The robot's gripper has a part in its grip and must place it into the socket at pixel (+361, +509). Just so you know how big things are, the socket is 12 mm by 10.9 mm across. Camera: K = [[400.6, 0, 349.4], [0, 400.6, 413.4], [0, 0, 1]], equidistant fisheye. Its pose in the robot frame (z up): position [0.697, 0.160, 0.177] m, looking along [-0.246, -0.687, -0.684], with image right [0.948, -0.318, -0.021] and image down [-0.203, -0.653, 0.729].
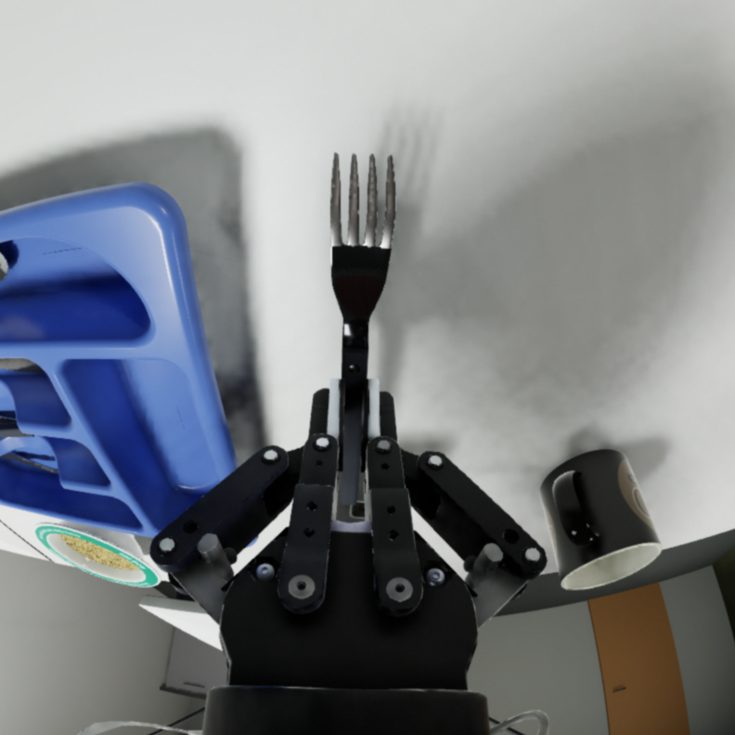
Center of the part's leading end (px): [349, 499]
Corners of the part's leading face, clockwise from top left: [341, 493], [357, 494], [356, 505], [340, 504]
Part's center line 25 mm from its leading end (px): [350, 474]
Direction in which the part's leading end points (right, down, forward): [-0.03, 0.73, 0.68]
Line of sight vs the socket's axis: 30 deg
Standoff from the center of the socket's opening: 15 mm
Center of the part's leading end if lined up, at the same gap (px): [362, 497]
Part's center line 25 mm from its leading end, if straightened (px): [350, 476]
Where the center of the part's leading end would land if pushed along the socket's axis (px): [348, 511]

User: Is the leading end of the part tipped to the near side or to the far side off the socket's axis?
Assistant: Near side

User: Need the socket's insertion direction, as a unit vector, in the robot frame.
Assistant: [-0.34, -0.94, 0.00]

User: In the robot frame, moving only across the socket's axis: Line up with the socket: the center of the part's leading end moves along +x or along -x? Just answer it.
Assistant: +x

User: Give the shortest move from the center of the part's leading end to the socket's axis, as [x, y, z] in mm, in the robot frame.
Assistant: [7.7, -2.8, -1.5]

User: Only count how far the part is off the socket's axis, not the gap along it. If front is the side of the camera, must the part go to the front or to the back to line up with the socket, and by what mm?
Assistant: To the back, 2 mm.

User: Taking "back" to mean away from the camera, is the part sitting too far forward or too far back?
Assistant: too far forward

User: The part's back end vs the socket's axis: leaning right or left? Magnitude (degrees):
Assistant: 0 deg
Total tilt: 4 deg
